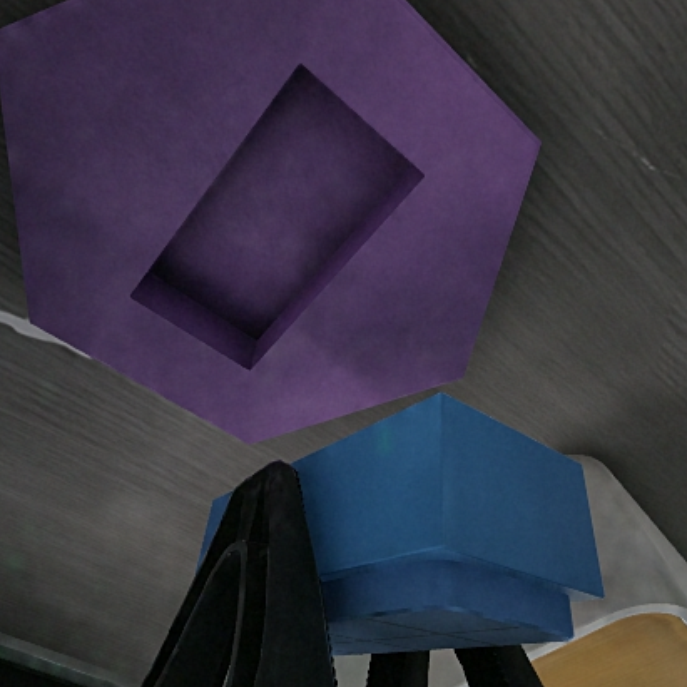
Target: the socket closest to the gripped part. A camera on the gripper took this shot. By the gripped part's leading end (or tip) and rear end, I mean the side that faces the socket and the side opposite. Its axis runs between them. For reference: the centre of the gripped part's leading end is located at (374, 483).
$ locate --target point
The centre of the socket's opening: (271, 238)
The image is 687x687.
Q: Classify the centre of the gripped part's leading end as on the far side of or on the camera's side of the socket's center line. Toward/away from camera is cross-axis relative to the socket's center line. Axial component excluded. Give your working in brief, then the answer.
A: Leading end at (374, 483), socket at (271, 238)
Gap along the axis ≈ 47.1 mm
Pushed straight in, it lands at (363, 343)
Its miss has a component of 98.8 px away from the camera
Scale that way ≈ 3.73 px/mm
Offset = 98.8 / 3.73 = 26.5 mm
Answer: far side

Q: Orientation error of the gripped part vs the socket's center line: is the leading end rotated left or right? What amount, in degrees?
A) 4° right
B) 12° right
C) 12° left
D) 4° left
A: A

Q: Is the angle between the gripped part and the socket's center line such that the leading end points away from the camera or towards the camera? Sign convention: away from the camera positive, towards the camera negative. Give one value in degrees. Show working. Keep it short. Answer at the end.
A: If it were straight, the gripped part would be seen about 46° from end-on
It's seen about 70° from end-on
Its rear end leans 70 - 46 = 24° away from the camera, so its leading end points towards the camera
Answer: -24

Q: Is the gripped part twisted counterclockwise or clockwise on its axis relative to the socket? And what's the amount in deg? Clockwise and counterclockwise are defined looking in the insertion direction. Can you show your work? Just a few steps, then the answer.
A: Across its leading end, its midline runs from (301, 457) to (436, 506)
Matched to the socket, that would run from (301, 456) to (436, 506)
So it's rolled about 1° counterclockwise
Answer: counterclockwise, 1°
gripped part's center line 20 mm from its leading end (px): (366, 608)
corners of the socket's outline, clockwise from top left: (300, 62), (425, 175), (249, 371), (128, 296)
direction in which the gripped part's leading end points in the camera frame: [0.06, -0.80, 0.60]
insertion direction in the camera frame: [-0.06, -0.50, 0.87]
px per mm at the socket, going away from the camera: 4.2
